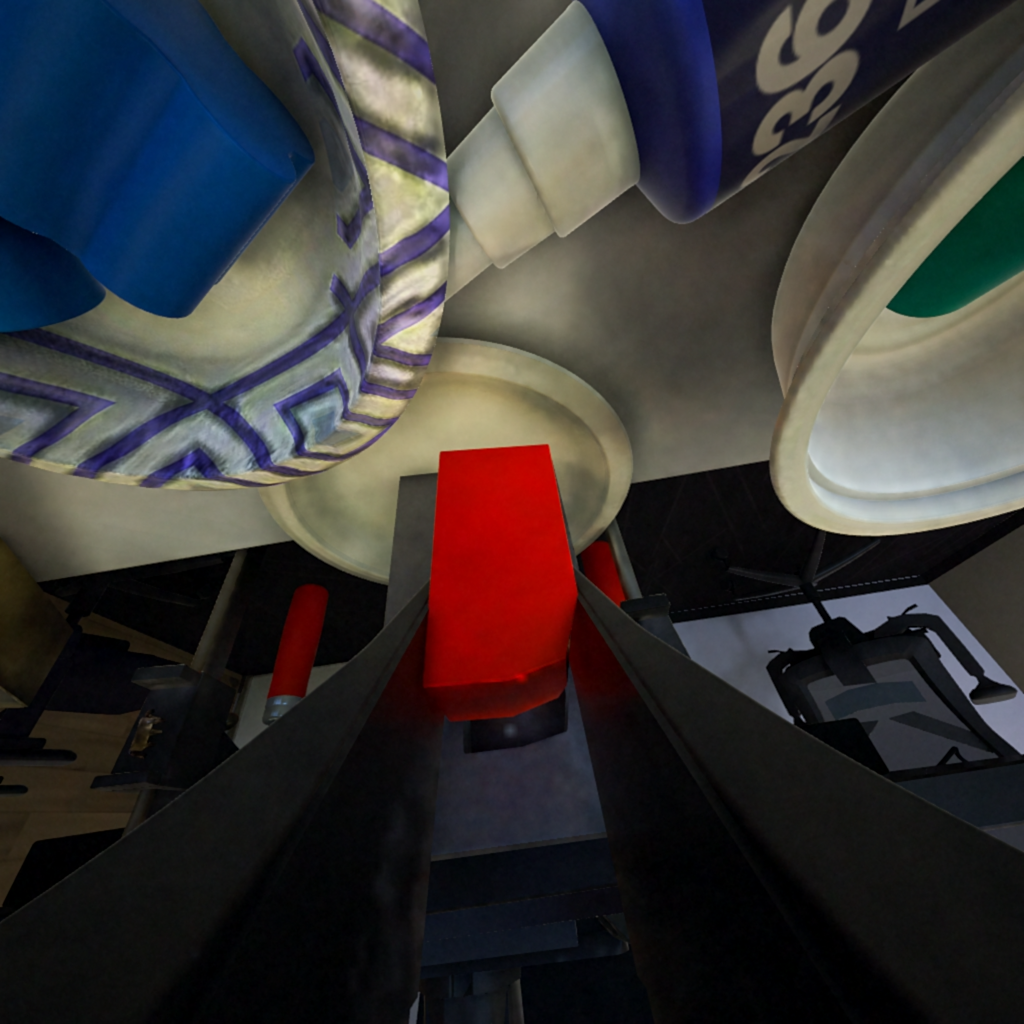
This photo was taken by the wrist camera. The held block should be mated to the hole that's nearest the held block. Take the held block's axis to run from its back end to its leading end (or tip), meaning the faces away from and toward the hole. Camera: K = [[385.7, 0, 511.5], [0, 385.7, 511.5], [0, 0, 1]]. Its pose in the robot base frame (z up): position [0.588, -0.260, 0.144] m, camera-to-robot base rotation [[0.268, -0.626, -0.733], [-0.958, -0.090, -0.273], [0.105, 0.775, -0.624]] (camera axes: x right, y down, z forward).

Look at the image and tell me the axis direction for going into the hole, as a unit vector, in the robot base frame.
[-0.95, -0.31, 0.00]

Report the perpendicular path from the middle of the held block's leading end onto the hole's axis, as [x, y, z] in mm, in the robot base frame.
[0.1, -0.3, 1.9]

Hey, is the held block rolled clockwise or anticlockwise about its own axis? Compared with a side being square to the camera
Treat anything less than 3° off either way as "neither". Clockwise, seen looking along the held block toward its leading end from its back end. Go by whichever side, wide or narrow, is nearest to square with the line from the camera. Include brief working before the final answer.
Across its leading end, its midline runs from (452, 602) to (558, 594)
Square to the camera, that would run from (452, 604) to (557, 592)
So it's rolled about 2° clockwise
So: neither

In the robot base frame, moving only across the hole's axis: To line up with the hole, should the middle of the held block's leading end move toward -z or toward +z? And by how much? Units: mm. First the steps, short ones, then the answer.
Move to the right ≈ 0.2 mm, along [0.31, -0.95, -0.02]
Move away from the viewer ≈ -1.9 mm, along [-0.01, 0.02, -1.00]
z: 0.2 × -0.02 + -1.9 × -1.0 = 1.9 mm
So: +z, 1.9 mm

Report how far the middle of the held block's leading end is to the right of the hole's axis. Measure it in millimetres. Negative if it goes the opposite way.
-0.2

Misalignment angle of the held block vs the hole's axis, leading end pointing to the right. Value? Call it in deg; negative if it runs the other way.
-1

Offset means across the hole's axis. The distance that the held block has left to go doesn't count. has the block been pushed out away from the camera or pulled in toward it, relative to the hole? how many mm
pushed out away from the camera, 1.9 mm

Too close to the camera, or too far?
Too far.

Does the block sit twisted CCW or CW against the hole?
It sits twisted 2° CW.
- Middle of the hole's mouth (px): (510, 634)
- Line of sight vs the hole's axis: 21°
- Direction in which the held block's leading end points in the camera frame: [0.03, 0.63, 0.78]
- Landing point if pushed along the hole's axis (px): (509, 629)
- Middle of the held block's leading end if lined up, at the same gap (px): (507, 604)
